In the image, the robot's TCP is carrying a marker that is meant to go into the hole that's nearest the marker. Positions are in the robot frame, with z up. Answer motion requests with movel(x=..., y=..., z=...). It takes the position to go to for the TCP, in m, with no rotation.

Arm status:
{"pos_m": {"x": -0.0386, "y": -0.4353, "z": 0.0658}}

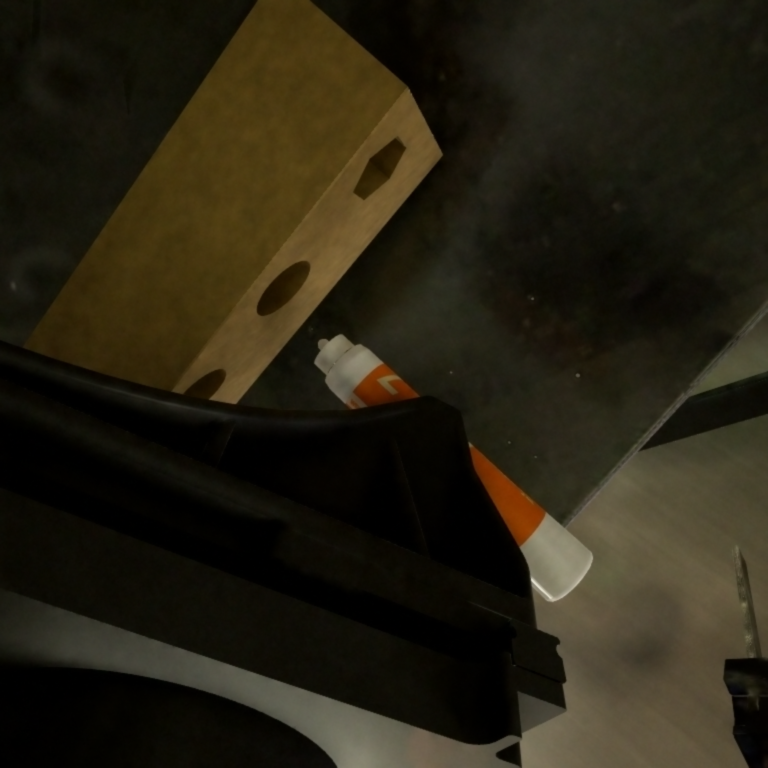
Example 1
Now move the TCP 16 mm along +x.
movel(x=-0.0226, y=-0.4353, z=0.0658)
